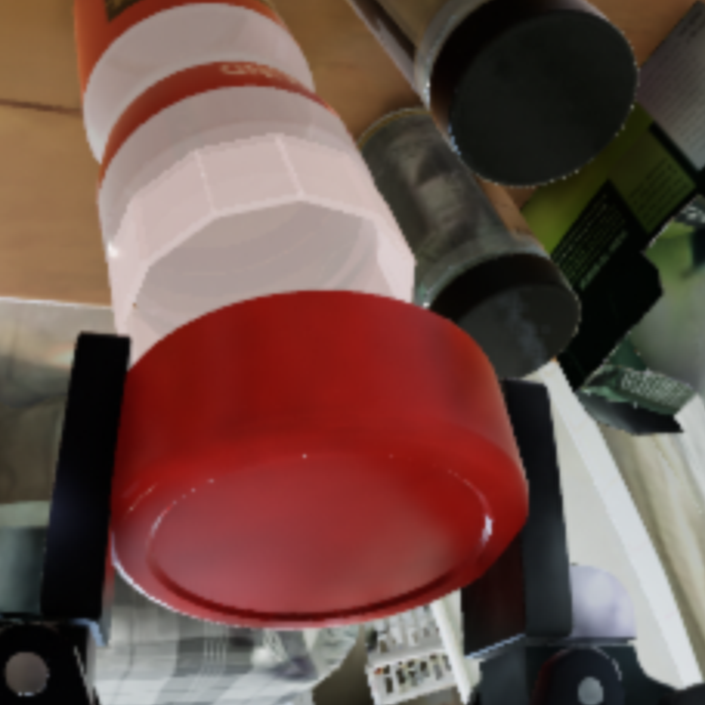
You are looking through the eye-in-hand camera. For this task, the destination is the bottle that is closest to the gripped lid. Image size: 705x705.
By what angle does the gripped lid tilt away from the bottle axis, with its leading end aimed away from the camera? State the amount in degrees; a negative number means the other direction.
4.6
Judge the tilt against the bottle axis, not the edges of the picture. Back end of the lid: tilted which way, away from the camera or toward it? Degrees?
Toward the camera, 4.6°
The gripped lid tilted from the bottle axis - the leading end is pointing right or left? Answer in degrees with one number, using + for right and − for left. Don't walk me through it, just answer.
8.9
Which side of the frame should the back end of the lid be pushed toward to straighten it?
Right
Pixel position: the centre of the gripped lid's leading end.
(306, 431)
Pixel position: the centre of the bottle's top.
(270, 316)
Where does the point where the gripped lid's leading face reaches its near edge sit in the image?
(265, 290)
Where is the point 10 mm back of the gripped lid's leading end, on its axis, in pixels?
(313, 491)
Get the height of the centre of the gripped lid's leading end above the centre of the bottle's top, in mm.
22.3
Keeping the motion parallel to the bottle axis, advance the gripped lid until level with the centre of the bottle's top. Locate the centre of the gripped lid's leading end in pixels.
(271, 318)
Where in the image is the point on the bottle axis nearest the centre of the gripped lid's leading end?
(306, 430)
